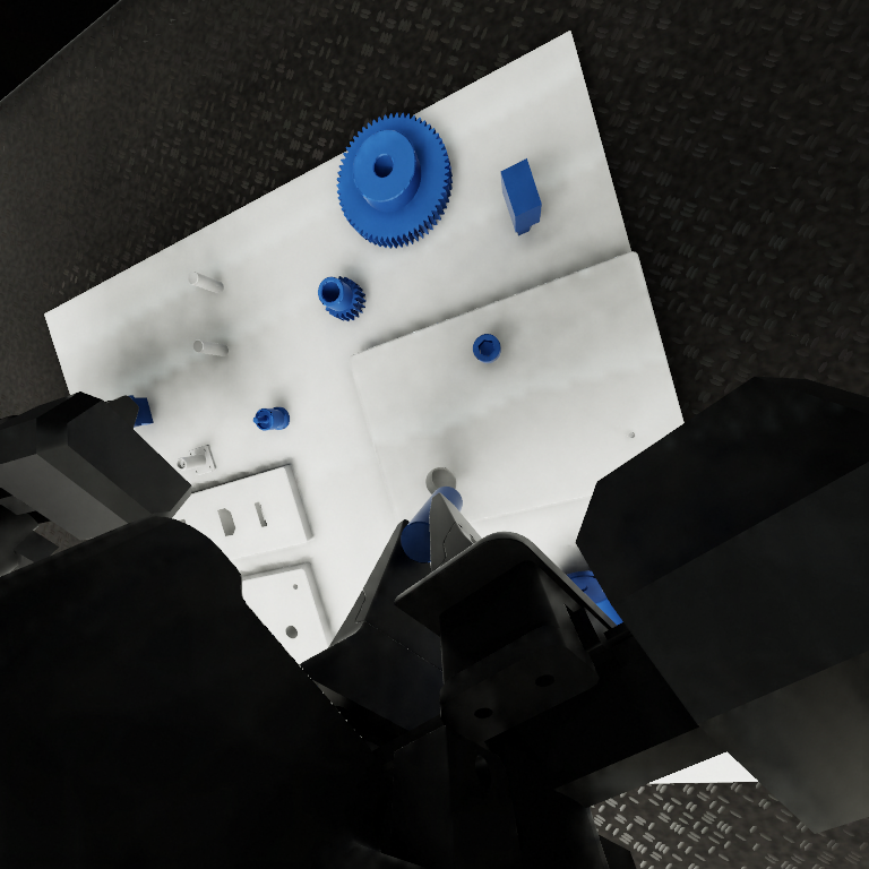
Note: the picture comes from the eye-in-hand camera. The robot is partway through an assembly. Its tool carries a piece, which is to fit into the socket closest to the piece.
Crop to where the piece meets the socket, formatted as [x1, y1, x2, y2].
[400, 430, 530, 560]
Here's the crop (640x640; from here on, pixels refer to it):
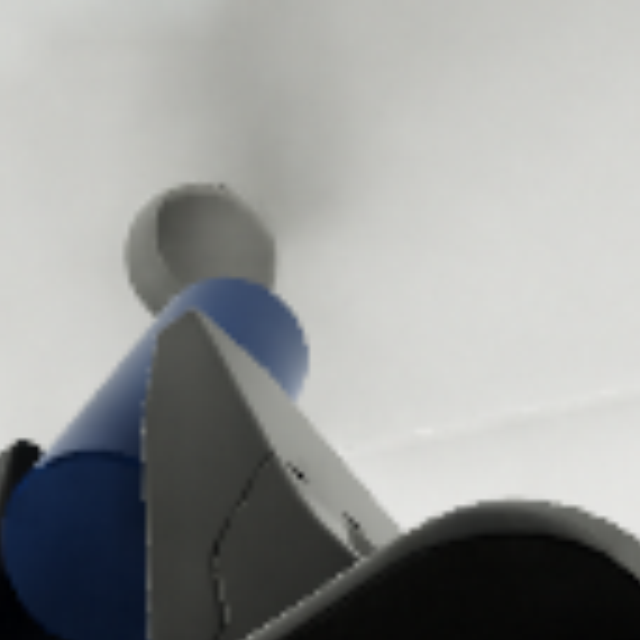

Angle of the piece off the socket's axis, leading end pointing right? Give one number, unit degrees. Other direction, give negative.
0

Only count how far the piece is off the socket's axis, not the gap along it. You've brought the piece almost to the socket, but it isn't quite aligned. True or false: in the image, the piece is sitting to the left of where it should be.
False

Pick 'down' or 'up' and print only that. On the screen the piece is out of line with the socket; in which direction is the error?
down

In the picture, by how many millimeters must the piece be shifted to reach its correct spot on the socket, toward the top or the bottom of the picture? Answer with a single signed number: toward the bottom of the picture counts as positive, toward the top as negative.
-6.1 mm

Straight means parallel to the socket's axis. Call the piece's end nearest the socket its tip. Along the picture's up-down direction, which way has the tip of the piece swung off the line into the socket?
Upward

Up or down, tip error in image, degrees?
Up 2°

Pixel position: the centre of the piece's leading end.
(231, 352)

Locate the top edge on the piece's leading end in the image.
(231, 276)

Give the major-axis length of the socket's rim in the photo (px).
155 px

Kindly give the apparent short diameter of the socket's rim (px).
145 px

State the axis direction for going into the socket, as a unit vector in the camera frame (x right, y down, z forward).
[0.23, -0.10, 0.97]

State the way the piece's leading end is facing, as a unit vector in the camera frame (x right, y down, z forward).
[0.23, -0.12, 0.97]

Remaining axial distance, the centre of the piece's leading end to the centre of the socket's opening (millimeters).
13.8 mm

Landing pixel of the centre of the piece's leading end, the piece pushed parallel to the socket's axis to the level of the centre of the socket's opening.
(256, 317)
